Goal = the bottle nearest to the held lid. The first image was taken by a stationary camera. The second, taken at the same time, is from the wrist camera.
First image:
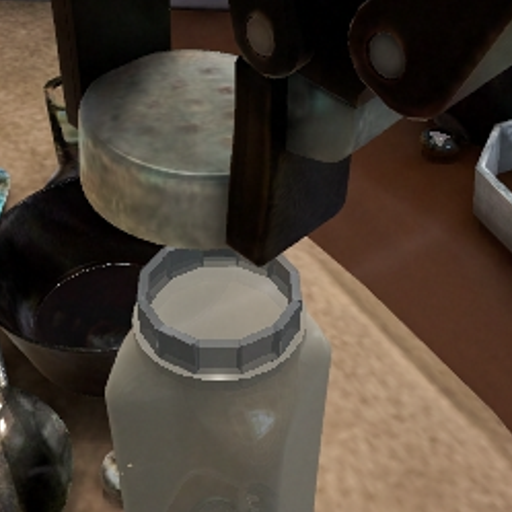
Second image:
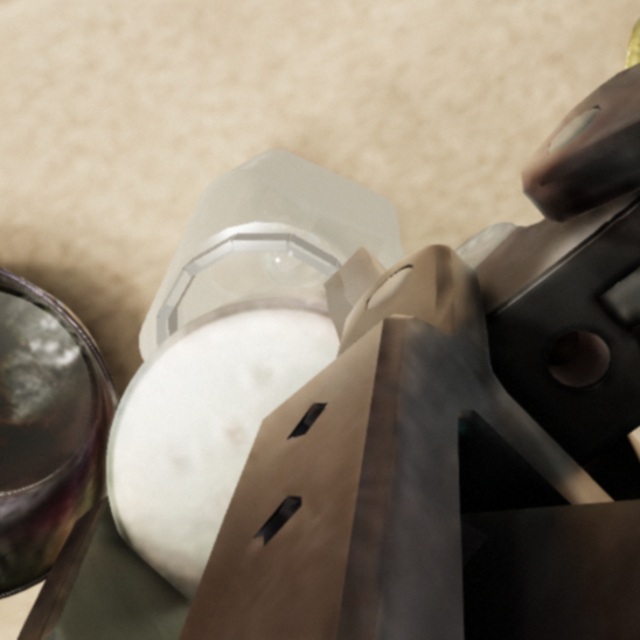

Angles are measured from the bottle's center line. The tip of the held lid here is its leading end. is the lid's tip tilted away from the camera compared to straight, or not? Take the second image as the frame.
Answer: yes

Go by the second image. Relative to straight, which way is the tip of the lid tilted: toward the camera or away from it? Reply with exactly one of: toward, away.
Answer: away

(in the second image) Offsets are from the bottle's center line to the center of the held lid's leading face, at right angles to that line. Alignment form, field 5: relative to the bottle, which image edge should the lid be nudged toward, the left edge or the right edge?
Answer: Left edge

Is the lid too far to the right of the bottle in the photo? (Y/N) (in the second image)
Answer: Y

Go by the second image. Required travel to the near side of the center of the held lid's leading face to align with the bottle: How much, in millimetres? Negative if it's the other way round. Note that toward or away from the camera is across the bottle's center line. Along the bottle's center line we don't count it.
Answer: +2.6

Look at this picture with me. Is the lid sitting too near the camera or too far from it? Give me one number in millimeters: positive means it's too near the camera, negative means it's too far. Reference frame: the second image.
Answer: -2.6 mm

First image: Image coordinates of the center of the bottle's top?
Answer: (218, 285)

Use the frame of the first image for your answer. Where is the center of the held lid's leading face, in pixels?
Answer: (192, 179)

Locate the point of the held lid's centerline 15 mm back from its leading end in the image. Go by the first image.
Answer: (198, 109)

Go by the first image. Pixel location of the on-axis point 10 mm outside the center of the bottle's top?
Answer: (218, 250)

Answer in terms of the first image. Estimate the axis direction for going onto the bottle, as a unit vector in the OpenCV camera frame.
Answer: [0.04, 0.76, 0.65]

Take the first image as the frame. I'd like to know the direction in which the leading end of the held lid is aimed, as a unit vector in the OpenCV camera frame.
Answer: [-0.05, 0.75, 0.66]

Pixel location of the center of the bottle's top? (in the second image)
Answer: (261, 343)

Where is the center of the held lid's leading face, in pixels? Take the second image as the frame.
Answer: (285, 437)

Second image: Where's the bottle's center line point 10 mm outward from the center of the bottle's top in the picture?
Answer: (255, 359)

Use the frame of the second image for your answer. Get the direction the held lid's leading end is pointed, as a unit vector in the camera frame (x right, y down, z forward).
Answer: [-0.04, -0.08, 1.00]

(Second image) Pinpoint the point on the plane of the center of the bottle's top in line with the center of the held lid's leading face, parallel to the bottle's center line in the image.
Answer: (298, 368)

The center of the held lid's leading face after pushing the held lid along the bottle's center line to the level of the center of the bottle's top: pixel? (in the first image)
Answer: (197, 306)

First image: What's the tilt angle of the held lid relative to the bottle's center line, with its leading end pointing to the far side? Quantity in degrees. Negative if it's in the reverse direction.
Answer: 0

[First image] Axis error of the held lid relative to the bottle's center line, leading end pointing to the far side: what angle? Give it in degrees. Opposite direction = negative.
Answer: 0
